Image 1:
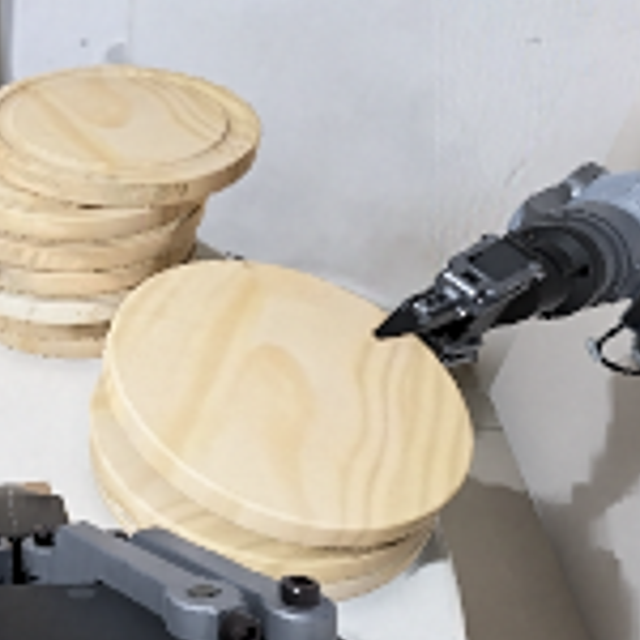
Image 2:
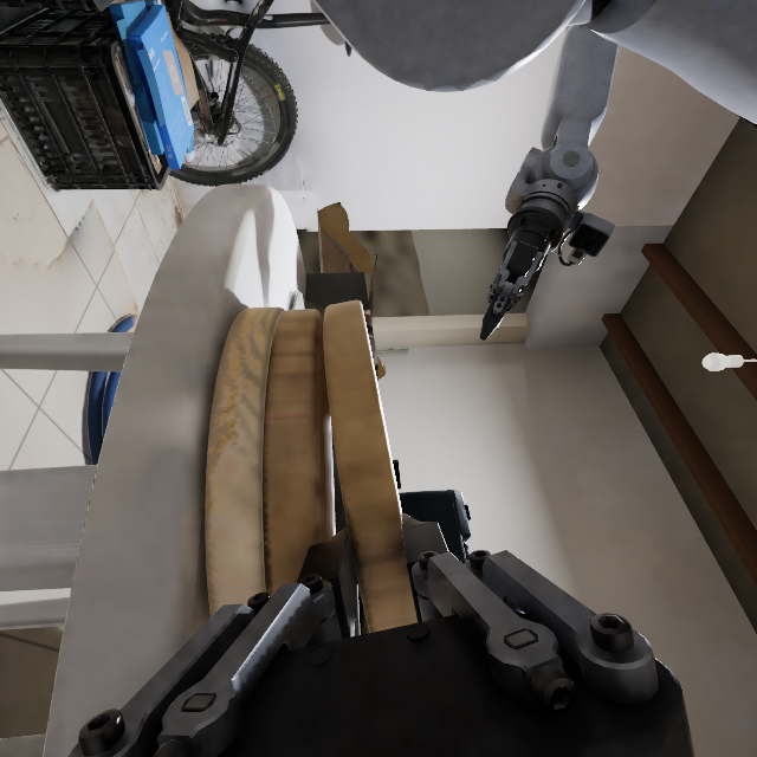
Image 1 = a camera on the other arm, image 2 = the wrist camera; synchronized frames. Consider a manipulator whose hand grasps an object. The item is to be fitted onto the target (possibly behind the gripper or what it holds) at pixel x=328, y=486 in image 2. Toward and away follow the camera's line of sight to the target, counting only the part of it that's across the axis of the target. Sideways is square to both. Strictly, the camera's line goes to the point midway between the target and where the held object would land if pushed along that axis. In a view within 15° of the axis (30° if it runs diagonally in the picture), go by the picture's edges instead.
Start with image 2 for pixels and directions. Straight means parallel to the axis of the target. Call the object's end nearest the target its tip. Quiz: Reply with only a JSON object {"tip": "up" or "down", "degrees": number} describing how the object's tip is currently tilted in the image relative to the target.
{"tip": "down", "degrees": 7.0}
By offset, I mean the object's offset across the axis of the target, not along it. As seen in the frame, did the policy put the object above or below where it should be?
Above
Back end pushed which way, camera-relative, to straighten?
Away from the camera.
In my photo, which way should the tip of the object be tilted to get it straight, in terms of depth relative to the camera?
Toward the camera
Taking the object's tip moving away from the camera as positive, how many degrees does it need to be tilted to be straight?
-6.2°
